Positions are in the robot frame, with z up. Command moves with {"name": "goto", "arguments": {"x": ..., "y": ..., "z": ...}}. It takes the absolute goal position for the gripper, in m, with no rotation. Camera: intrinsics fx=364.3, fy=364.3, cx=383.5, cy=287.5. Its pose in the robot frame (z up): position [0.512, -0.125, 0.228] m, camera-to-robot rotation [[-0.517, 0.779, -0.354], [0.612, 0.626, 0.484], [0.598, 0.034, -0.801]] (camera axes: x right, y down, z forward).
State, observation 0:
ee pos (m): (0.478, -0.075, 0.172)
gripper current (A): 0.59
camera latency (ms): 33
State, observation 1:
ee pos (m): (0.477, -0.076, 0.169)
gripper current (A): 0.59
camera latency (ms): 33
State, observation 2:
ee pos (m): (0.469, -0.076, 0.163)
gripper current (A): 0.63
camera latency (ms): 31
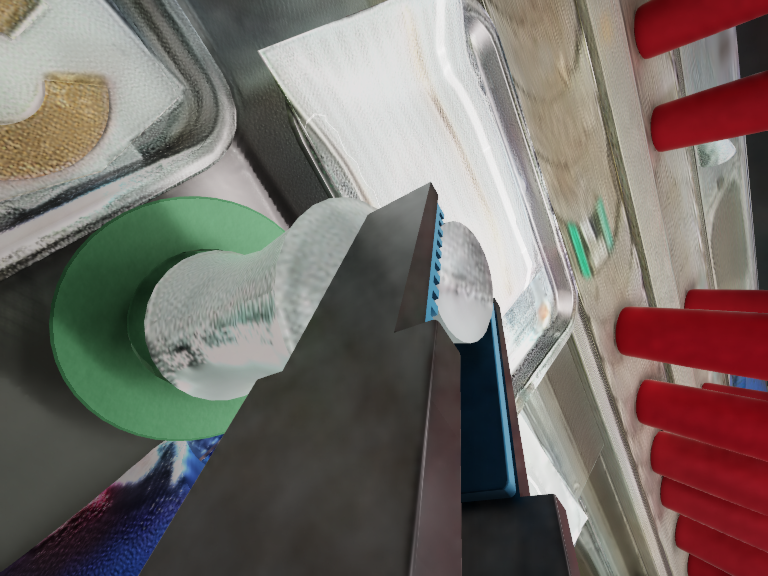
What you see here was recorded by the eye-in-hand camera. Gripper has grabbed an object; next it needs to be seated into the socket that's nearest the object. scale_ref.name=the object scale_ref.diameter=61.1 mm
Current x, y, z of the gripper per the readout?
(0.469, -0.076, 0.163)
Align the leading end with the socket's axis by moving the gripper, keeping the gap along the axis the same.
{"name": "goto", "arguments": {"x": 0.470, "y": -0.077, "z": 0.163}}
